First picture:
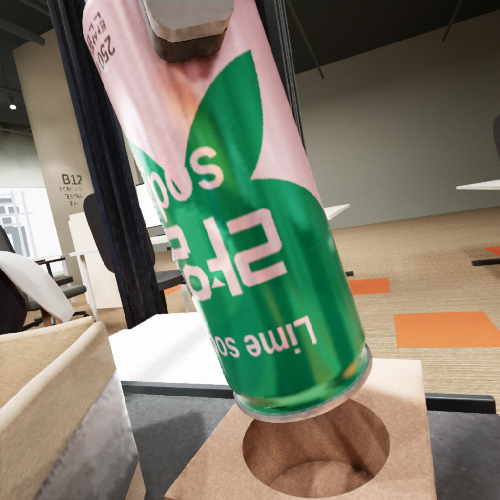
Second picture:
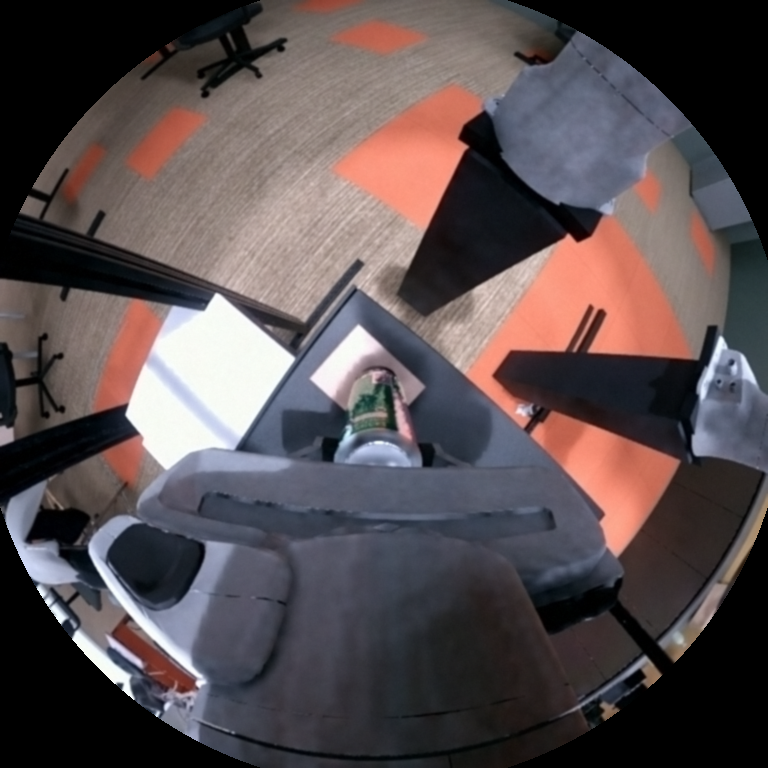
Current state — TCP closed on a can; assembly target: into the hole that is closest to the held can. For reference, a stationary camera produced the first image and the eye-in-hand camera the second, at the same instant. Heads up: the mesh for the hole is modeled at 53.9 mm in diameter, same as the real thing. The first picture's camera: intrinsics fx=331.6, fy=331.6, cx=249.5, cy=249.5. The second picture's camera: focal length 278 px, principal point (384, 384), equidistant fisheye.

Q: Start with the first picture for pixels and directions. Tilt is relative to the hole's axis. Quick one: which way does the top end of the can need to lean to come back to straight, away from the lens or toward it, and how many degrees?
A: Away from the lens, 3°
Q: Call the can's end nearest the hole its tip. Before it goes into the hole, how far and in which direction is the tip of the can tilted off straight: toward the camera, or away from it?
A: 3° away from the camera
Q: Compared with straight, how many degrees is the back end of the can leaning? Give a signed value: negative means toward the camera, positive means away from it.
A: -3°
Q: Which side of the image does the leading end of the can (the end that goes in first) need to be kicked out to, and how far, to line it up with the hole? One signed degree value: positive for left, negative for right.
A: 10°
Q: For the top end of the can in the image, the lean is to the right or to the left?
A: left
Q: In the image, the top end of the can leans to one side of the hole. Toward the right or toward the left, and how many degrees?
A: Toward the left, 10°
